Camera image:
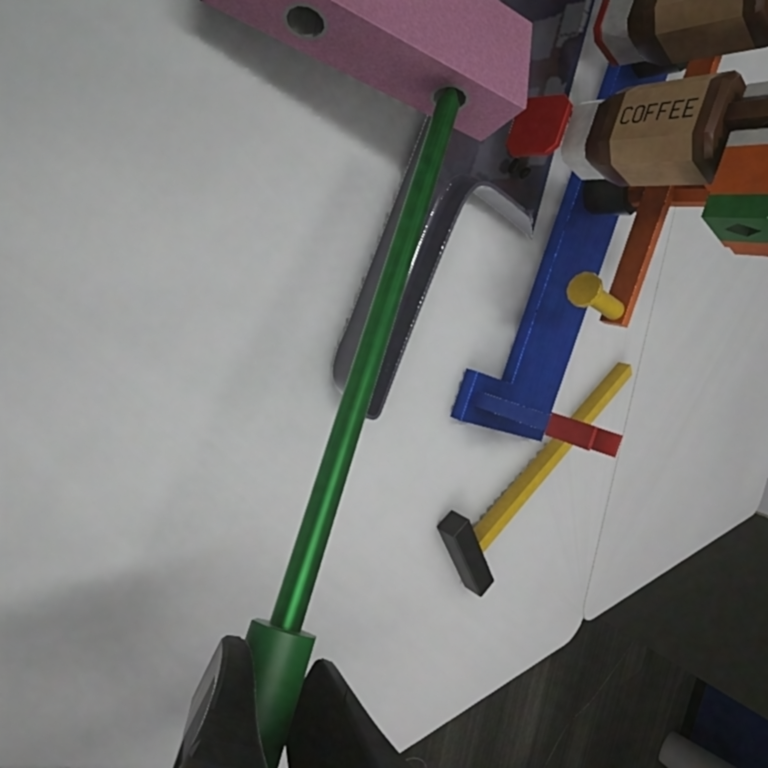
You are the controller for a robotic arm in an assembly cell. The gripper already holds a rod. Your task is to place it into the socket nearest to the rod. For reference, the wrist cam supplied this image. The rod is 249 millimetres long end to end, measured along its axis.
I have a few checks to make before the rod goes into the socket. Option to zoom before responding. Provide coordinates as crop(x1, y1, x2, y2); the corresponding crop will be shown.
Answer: crop(390, 60, 520, 190)
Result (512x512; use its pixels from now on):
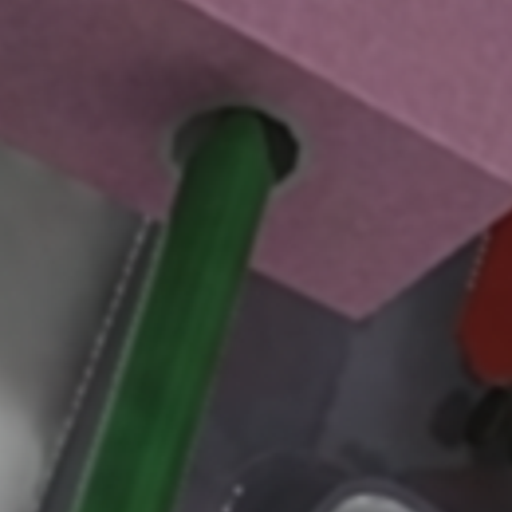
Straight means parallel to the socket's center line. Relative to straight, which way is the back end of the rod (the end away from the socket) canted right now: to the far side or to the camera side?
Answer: Camera side
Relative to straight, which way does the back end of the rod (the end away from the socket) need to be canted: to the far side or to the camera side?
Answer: Far side
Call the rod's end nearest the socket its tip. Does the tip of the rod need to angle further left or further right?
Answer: Further left
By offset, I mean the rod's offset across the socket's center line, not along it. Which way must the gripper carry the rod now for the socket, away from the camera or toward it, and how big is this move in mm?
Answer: Away from the camera, 8 mm.
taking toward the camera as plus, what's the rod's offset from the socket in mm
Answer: +8 mm
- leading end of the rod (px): (245, 122)
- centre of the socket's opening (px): (235, 151)
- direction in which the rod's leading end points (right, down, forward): [0.27, -0.90, 0.34]
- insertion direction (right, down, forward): [0.11, -0.98, 0.18]
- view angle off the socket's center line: 52°
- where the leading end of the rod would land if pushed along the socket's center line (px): (248, 95)
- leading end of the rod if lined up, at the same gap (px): (232, 178)
